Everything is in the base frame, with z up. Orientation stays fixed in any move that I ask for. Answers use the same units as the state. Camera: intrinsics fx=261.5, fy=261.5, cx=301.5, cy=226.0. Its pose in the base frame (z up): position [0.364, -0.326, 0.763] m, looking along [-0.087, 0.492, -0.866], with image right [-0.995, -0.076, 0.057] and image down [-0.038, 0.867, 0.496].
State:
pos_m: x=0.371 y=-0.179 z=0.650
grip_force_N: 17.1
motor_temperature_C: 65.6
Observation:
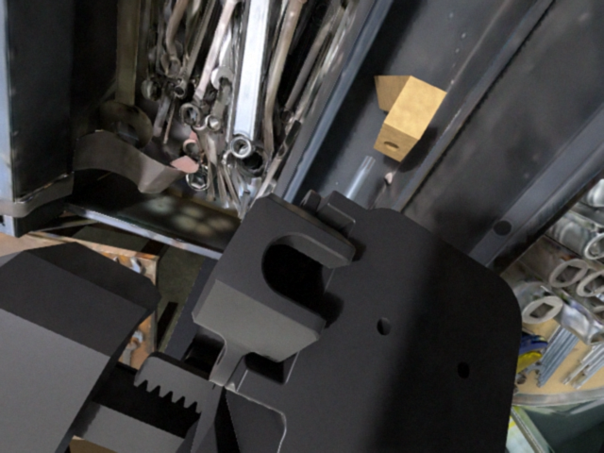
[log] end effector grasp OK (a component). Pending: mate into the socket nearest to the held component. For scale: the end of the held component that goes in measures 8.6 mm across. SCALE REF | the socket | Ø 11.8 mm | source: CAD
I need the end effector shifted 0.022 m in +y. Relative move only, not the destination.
x=0.000 y=0.022 z=0.000
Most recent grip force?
17.1 N
